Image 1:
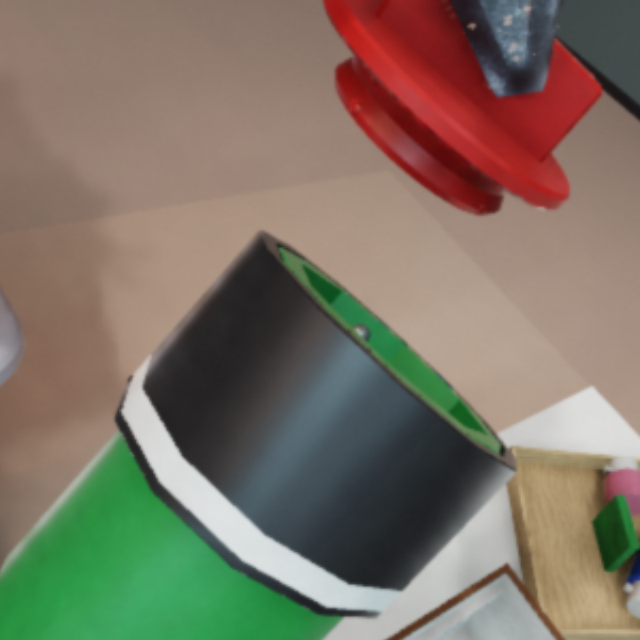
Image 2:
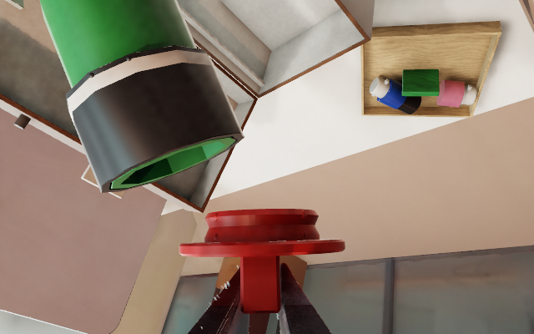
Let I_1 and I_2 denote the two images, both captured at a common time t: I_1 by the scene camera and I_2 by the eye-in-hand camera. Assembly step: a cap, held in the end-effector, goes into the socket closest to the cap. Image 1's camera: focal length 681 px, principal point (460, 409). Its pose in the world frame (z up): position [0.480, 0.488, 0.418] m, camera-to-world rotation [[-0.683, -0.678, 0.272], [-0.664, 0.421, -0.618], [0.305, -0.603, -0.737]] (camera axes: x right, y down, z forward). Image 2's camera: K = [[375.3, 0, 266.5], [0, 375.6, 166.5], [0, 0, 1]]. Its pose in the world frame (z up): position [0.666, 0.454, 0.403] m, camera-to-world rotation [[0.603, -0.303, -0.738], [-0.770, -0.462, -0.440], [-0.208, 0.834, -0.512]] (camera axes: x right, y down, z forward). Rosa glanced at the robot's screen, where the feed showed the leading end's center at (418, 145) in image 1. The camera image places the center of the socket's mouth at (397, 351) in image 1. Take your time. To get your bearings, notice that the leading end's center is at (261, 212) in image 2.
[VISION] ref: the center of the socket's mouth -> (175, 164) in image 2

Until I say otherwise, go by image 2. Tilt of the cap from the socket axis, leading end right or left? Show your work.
Leading end at (261, 212)
30 mm back along its center line: (263, 299)
If it were straight, that would be at (294, 290)
The difference has a component of 32.0 px left
At about 2.84 px/mm, that's 32.0 / 2.84 = 11.3 mm
Its rear end leans asin(11.3 / 30) = 22° that way, so its leading end points right
Answer: Right
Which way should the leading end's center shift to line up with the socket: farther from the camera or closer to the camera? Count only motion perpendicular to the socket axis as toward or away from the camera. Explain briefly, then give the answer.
Image 2: leading end at (261, 212), socket at (175, 164)
Image 1: leading end at (418, 145), socket at (397, 351)
Let g be the gap along the axis, d the offset away from image 2's camera, and s the offset to the right in image 2
s ≈ 23.2 mm
In image 2 it looks 27.6 mm out along the axis: 0.99 g + 0.15 d - 0.01 s = 27.6
In image 1 it looks -24.5 mm across the axis (right is positive): 0.98 d - 0.19 s = -24.5
Solving: g = 31.2 mm, d = -20.5 mm
Answer: Farther
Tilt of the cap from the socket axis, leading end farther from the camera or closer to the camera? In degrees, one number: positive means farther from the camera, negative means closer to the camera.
5
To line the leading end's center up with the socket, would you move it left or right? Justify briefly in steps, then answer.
Leading end at (261, 212), socket at (175, 164)
Gap along the axis ≈ 31.5 mm
Pushed straight in, it lands at (228, 133)
Its miss has a component of 59.9 px right
Scale that way ≈ 2.59 px/mm
Offset = 59.9 / 2.59 = 23.1 mm
Answer: Left
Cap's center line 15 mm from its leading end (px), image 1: (466, 82)
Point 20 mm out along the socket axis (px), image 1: (472, 269)
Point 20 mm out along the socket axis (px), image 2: (194, 208)
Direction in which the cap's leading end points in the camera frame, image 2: [-0.03, -0.98, 0.18]
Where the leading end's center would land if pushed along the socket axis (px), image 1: (314, 263)
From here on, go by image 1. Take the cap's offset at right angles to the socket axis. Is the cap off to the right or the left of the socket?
It's off to the left.
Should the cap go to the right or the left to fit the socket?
It should go to the right.
